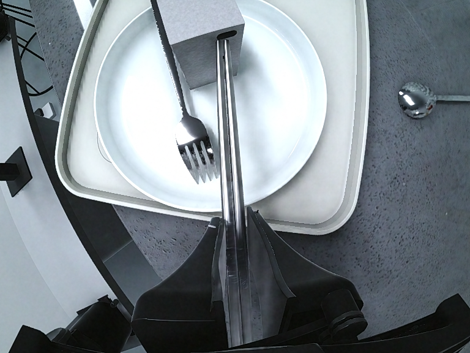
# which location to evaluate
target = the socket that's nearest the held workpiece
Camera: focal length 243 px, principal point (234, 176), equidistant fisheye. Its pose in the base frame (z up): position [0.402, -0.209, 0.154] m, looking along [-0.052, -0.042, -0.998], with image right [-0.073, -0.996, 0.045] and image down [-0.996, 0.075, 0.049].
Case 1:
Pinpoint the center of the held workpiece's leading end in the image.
(222, 40)

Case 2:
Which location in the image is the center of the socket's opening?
(226, 35)

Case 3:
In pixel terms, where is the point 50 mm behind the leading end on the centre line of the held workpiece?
(228, 131)

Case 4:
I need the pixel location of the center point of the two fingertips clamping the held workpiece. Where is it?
(234, 227)

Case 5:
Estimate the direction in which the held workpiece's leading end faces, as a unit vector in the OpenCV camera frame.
[-0.06, -1.00, -0.06]

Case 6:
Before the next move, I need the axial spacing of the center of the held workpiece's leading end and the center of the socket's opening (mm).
1.7 mm

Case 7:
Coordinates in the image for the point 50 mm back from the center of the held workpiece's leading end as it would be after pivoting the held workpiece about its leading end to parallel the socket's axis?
(254, 126)

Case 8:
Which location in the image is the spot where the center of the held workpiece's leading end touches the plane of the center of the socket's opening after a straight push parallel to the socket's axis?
(221, 38)

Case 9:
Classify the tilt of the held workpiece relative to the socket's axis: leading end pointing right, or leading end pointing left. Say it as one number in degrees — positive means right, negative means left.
14.9

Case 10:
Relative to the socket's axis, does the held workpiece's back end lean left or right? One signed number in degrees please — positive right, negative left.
-14.9

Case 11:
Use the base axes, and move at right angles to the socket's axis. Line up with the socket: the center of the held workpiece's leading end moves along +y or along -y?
-y

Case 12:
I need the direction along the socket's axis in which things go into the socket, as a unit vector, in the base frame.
[0.97, 0.25, 0.00]

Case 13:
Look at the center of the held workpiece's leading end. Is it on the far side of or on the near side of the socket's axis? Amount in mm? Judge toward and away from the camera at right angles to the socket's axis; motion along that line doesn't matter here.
Far side, 1.1 mm

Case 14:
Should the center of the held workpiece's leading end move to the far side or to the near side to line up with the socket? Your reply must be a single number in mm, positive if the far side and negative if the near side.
-1.1

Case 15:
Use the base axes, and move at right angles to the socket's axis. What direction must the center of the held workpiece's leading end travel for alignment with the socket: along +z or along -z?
+z

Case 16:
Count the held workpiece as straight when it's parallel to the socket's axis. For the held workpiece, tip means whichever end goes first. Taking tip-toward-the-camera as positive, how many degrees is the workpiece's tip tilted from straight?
-2.1 degrees

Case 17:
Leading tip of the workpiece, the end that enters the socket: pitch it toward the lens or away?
Toward the lens

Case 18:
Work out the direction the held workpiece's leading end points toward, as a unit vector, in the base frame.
[1.00, -0.01, 0.01]

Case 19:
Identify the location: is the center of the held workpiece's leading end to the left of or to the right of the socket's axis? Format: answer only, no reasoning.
Left
